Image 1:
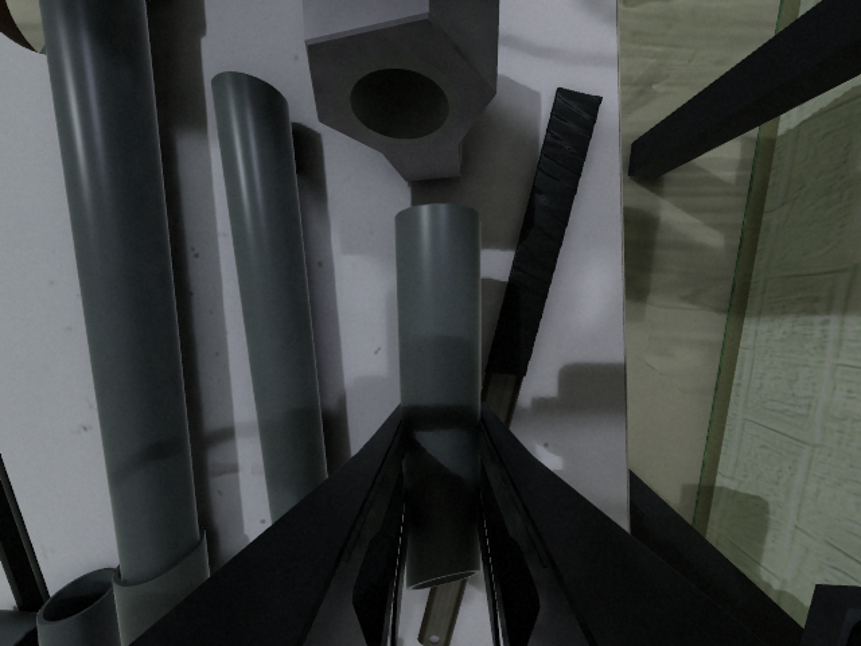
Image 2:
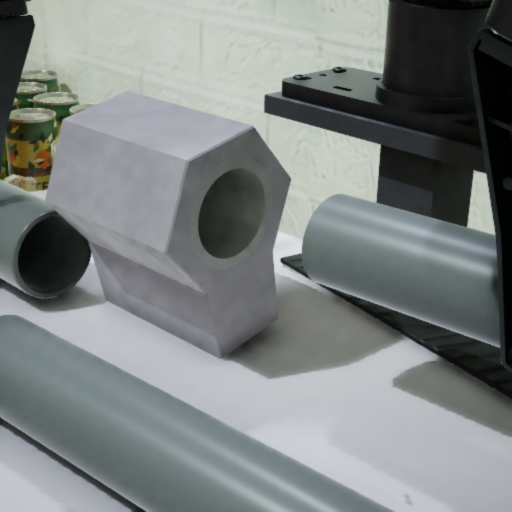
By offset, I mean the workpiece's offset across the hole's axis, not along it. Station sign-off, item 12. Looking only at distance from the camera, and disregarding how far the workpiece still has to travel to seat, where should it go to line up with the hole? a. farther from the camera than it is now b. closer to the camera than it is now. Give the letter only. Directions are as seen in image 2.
b

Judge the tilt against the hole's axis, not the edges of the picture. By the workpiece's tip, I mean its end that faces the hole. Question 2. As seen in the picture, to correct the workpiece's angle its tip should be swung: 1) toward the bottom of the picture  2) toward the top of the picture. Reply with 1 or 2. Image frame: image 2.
2

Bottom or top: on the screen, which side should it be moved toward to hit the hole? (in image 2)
bottom

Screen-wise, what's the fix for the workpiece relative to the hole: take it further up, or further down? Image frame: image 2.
Take it further down on the screen.
